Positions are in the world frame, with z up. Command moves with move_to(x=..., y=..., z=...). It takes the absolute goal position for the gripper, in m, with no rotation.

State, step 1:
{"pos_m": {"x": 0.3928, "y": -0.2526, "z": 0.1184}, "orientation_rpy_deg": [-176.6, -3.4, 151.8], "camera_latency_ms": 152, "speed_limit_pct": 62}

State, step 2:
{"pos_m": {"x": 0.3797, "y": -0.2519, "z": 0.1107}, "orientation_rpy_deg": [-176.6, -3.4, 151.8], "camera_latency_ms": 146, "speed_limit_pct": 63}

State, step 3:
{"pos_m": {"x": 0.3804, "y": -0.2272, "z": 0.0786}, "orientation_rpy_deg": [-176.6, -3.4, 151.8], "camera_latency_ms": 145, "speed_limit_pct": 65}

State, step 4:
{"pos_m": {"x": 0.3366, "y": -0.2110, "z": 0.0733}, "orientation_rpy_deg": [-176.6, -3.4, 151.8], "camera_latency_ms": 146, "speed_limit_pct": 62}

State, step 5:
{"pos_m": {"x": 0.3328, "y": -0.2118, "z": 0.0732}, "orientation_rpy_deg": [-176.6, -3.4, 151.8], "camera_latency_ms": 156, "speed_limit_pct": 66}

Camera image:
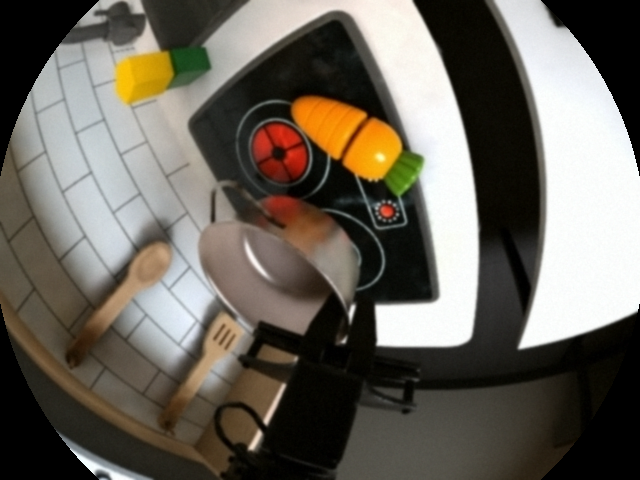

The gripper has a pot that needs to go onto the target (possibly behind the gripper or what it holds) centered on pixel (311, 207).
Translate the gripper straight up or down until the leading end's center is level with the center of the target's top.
move_to(x=0.3328, y=-0.2118, z=0.0330)
